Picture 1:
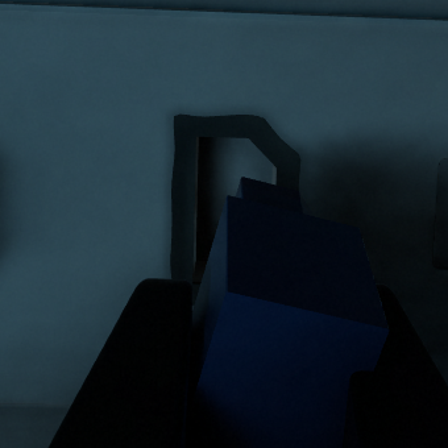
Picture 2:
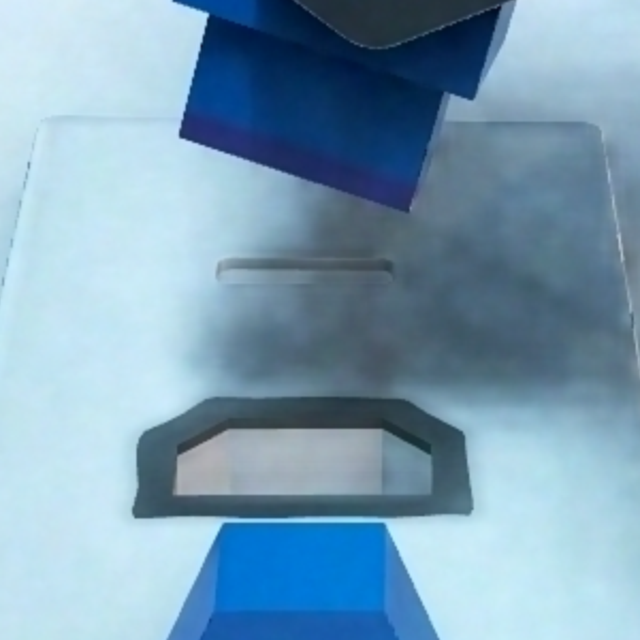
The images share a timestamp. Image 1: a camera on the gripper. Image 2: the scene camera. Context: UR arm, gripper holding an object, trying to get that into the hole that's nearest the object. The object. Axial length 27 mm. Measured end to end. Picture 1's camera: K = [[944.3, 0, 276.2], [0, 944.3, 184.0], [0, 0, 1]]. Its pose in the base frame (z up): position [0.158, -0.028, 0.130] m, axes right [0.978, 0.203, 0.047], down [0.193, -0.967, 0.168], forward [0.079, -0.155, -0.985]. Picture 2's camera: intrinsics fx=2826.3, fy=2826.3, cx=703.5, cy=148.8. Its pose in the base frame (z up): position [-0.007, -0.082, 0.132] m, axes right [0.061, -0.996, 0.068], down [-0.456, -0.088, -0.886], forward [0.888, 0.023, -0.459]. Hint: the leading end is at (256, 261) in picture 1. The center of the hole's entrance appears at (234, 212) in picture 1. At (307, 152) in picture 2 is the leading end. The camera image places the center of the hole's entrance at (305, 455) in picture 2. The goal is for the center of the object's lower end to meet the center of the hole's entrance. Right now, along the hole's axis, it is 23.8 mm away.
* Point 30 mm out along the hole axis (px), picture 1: (235, 277)
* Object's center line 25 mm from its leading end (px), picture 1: (265, 418)
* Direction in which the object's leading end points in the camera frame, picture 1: [-0.05, -0.39, 0.92]
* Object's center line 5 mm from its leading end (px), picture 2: (324, 90)
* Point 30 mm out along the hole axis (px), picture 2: (306, 85)
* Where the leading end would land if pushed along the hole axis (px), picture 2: (306, 439)
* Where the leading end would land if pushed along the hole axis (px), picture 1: (251, 213)
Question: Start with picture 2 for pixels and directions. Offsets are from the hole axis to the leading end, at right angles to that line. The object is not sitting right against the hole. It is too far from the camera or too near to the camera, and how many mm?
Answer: Too far from the camera, by 2 mm.
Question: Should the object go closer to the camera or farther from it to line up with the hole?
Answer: Closer
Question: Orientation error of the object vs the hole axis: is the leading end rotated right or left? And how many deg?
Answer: Left, 13°
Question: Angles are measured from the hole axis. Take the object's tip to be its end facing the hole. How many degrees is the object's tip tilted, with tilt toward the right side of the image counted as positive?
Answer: -13°
